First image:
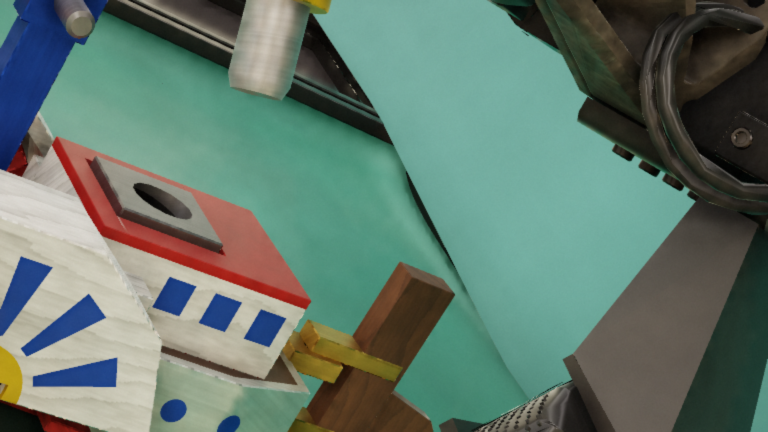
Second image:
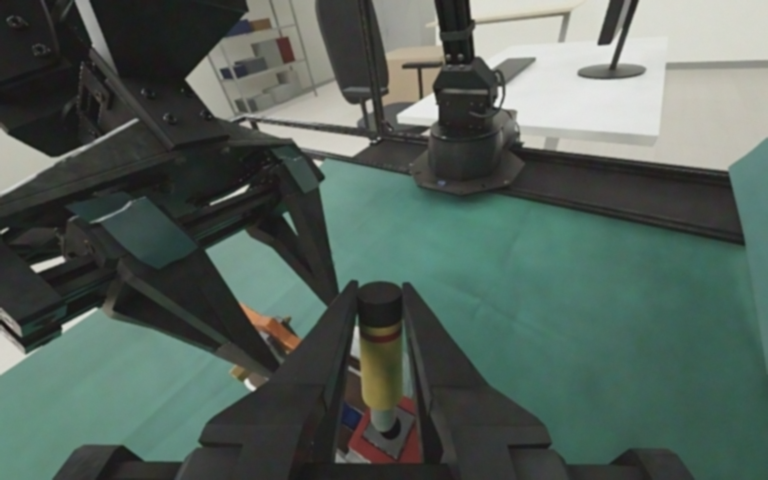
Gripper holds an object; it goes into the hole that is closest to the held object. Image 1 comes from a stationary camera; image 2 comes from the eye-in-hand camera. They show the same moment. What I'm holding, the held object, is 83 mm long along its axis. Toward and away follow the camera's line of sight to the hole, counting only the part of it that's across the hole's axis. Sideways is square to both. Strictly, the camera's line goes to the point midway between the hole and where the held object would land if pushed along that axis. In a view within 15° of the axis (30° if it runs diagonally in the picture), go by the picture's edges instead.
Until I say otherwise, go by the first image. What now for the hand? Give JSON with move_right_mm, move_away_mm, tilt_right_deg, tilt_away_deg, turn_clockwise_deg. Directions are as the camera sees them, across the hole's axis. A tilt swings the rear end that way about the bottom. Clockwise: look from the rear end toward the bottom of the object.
{"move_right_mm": -6.1, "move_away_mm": 3.5, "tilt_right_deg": 15, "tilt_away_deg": -18, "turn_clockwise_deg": 0}
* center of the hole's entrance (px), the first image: (162, 201)
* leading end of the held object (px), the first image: (255, 93)
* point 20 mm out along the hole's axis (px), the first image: (205, 125)
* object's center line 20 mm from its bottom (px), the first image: (278, 5)
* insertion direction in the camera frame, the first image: [-0.50, 0.83, 0.25]
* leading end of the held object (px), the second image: (383, 421)
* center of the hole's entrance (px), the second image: (390, 426)
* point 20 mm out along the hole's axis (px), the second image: (386, 416)
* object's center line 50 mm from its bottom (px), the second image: (381, 348)
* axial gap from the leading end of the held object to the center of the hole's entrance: 32.8 mm
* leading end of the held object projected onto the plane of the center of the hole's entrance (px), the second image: (390, 439)
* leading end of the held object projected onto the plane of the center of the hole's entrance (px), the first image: (184, 218)

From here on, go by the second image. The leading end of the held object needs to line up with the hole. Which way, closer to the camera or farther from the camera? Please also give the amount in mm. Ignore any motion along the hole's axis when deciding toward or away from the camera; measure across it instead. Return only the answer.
farther, 6.5 mm

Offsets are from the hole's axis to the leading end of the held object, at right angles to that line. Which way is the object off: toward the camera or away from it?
Toward the camera, 6.5 mm.
